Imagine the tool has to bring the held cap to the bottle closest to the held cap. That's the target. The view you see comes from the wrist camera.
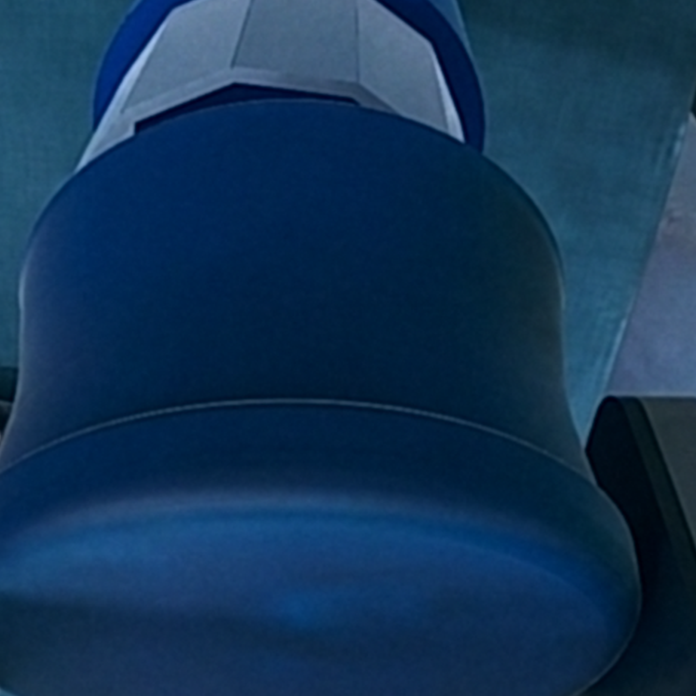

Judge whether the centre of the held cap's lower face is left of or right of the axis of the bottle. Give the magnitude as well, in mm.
2.5 mm right

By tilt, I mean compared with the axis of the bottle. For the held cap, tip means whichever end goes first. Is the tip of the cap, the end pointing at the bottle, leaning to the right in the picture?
No

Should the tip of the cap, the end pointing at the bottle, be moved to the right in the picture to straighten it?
Yes

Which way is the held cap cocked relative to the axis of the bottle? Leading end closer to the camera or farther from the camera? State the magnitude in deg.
13° closer

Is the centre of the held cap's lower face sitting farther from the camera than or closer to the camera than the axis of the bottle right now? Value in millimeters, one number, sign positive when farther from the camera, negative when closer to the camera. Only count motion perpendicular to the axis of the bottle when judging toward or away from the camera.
+0.1
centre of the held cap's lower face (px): (291, 315)
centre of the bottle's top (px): (269, 268)
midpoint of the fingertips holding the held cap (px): (290, 519)
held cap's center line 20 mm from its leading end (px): (291, 519)
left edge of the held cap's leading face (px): (22, 303)
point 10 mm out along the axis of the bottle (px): (260, 334)
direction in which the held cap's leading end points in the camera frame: [0.02, -0.83, 0.56]
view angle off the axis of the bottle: 33°
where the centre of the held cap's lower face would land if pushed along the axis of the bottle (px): (295, 272)
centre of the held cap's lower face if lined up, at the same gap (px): (263, 311)
